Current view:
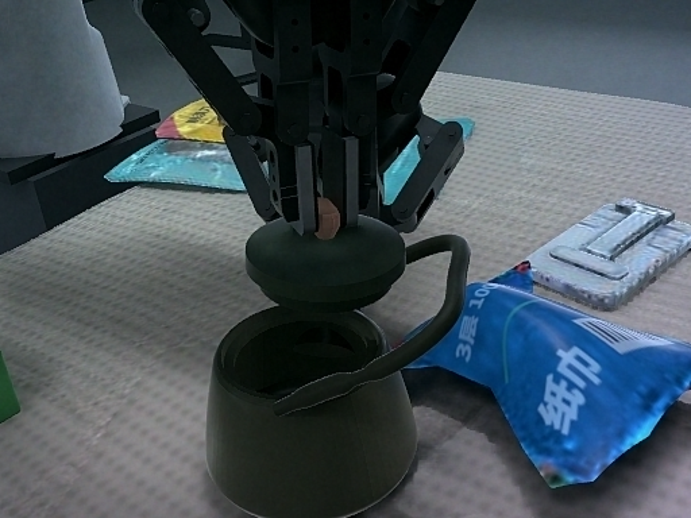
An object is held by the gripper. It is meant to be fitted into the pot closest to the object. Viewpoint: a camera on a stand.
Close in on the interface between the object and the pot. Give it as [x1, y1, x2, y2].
[110, 100, 500, 490]
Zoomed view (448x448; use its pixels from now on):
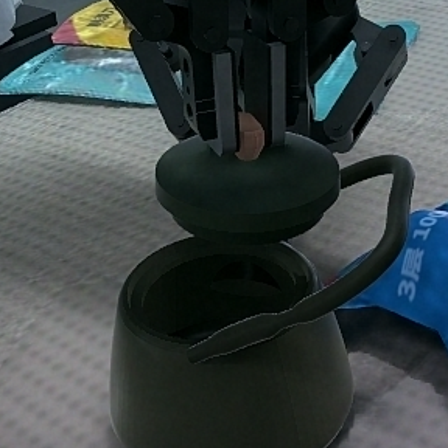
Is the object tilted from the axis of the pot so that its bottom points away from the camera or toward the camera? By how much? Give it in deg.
1° toward
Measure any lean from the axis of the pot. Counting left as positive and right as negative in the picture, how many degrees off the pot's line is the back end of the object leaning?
-5°
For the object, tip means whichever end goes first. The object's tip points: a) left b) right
a
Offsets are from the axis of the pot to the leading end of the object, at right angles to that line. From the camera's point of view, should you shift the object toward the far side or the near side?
The far side
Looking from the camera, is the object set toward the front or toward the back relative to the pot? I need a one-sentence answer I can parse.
It is set toward the front.
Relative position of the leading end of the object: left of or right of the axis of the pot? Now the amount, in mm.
14.4 mm right
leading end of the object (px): (247, 203)
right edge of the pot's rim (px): (308, 271)
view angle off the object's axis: 60°
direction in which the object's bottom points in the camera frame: [0.00, 0.88, 0.48]
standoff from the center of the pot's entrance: 34.6 mm
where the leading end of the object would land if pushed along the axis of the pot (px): (256, 281)
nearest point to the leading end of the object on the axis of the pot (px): (208, 205)
